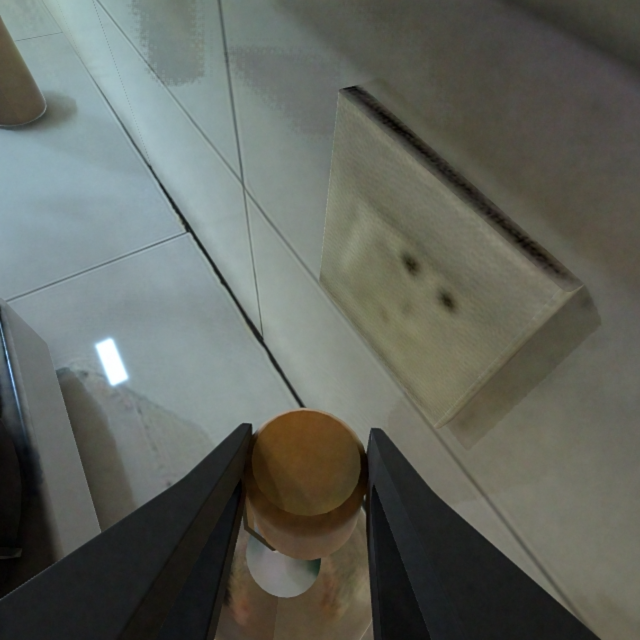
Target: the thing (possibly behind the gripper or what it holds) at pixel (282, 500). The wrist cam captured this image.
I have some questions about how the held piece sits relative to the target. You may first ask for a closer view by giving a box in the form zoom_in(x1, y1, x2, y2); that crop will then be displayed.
zoom_in(180, 380, 420, 620)
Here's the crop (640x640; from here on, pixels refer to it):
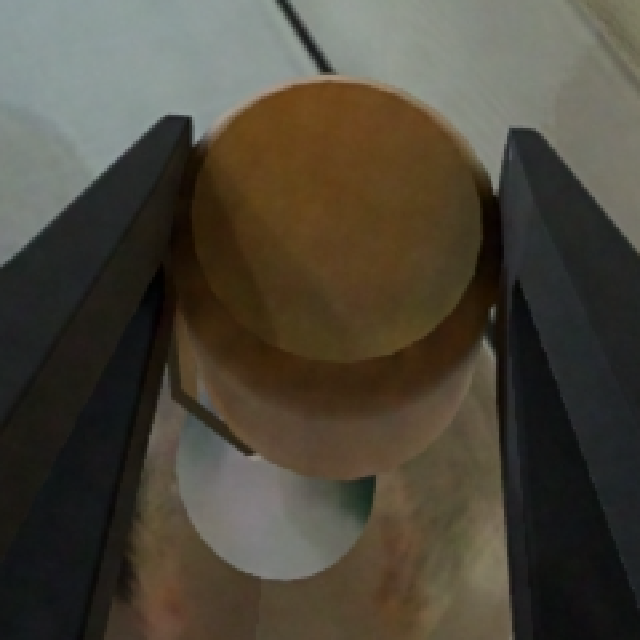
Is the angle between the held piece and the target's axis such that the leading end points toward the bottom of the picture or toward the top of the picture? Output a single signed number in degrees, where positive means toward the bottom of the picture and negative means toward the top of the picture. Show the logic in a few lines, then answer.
Leading end at (336, 317)
20 mm back along its center line: (347, 246)
If it were straight, that would be at (342, 290)
The difference has a component of 45.4 px toward the top of the picture
At about 10.37 px/mm, that's 45.4 / 10.37 = 4.4 mm
Its top leans asin(4.4 / 20) = 13° that way, so its leading end points toward the bottom of the picture
Answer: 13
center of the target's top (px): (274, 321)
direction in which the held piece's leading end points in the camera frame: [-0.09, 0.70, 0.71]
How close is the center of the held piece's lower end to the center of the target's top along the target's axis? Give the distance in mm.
Can't tell exactly when looking along the axis: roughly 0 to 12 mm. A look from the side would settle it.
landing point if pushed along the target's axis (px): (334, 322)
